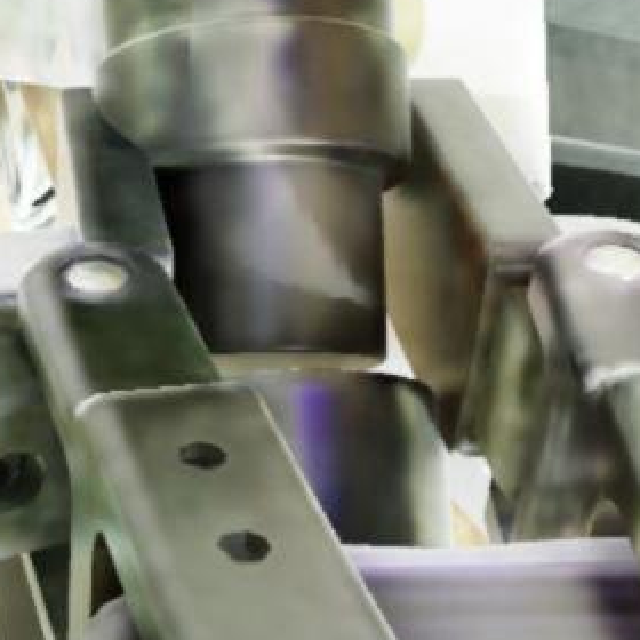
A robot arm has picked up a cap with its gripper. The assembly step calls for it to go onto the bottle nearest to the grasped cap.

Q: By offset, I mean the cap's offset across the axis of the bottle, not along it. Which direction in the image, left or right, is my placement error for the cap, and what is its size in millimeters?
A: Right, 2.0 mm
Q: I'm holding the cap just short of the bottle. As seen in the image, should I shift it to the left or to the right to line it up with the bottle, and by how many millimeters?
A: To the left, 2.0 mm
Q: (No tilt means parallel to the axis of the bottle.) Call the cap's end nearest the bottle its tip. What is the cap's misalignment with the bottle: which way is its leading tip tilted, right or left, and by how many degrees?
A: Left, 2 degrees
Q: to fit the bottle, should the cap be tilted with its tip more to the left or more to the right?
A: right
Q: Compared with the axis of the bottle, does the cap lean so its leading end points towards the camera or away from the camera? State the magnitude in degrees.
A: 7 degrees away
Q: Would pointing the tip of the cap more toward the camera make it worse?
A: No
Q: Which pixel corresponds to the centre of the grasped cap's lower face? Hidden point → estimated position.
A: (278, 404)
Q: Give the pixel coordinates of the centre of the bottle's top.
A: (255, 368)
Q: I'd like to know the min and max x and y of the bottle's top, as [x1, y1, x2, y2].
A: [128, 350, 386, 383]
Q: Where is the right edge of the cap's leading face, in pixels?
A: (439, 394)
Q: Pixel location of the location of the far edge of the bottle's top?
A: (256, 382)
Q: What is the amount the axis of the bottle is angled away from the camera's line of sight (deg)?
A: 83
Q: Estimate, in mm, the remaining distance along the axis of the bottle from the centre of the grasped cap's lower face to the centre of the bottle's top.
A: 3.5 mm
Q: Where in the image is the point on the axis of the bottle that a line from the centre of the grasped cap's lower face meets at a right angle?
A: (256, 404)
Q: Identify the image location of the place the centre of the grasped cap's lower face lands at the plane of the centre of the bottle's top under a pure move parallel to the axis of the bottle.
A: (277, 367)
